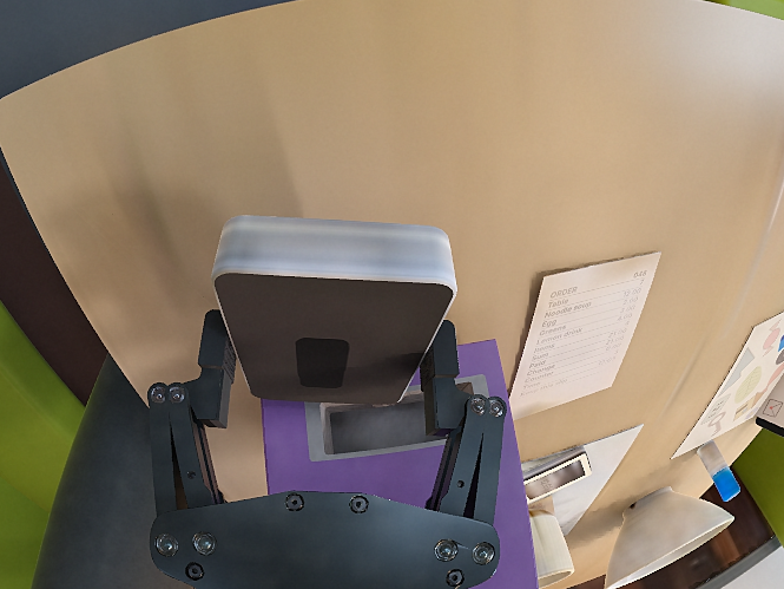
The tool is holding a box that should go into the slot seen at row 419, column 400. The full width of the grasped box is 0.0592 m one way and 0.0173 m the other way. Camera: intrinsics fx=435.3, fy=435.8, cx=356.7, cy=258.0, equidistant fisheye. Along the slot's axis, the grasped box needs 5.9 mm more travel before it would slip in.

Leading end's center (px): [325, 383]
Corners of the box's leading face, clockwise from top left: [261, 360], [391, 366], [392, 405], [257, 399]
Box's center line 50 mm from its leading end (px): [330, 325]
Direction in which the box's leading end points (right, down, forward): [-0.09, 0.61, 0.79]
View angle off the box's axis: 21°
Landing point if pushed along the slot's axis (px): [327, 386]
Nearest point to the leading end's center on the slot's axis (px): [400, 417]
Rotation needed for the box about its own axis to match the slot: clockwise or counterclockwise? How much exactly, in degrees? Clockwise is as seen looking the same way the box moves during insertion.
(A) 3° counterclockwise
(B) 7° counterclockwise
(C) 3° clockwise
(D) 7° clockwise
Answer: B
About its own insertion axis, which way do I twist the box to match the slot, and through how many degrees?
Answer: Counterclockwise, through 7 degrees.
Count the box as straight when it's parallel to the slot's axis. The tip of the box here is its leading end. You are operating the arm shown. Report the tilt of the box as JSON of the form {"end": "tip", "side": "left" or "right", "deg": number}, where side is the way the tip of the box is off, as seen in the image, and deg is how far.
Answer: {"end": "tip", "side": "left", "deg": 8}
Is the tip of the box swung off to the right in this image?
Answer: No.
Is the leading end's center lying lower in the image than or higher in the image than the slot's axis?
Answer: Higher
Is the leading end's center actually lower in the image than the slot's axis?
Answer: No
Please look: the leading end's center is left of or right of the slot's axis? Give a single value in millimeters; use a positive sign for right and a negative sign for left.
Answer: -30
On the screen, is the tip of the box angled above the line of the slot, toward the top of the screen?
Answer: No
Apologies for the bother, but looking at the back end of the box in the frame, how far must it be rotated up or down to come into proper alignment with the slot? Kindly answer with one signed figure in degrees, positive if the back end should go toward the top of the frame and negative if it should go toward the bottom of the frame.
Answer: -10°
